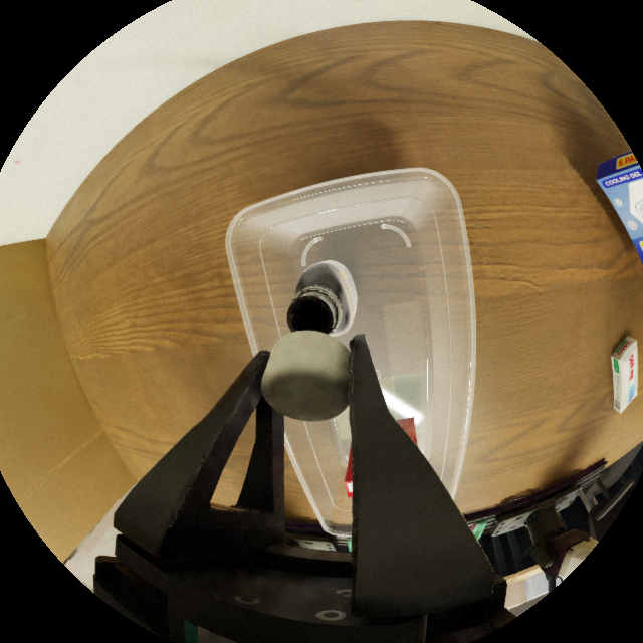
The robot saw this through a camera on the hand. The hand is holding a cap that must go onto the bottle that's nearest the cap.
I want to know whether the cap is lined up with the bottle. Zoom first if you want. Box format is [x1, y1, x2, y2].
[230, 290, 400, 460]
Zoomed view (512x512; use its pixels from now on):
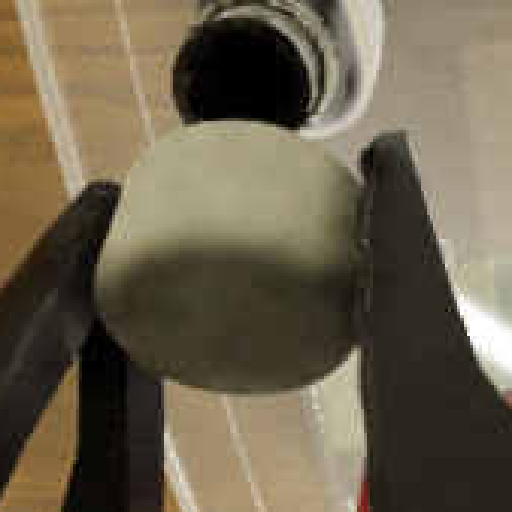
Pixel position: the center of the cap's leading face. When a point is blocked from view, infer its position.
[244, 220]
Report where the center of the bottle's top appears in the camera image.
[238, 89]
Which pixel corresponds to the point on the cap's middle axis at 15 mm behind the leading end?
[226, 318]
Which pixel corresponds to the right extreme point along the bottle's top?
[311, 93]
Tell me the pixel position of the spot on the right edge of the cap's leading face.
[370, 222]
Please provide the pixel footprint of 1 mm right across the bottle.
5.8
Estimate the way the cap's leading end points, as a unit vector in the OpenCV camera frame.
[0.09, -0.55, 0.83]
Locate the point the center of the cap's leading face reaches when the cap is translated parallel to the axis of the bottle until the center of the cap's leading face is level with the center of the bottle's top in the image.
[298, 120]
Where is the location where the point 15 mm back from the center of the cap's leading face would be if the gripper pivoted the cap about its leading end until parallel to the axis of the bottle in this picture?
[210, 284]
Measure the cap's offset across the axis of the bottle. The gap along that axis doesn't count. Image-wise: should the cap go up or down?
Up
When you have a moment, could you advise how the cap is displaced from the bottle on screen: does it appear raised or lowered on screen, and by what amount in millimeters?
Lowered, 5 mm
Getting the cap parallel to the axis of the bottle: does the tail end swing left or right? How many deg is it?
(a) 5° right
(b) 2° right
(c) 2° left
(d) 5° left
d
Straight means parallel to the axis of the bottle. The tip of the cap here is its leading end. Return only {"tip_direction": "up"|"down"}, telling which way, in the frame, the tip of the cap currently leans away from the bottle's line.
{"tip_direction": "up"}
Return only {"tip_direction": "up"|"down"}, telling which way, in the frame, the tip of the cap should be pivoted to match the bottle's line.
{"tip_direction": "down"}
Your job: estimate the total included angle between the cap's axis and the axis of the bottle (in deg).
18°
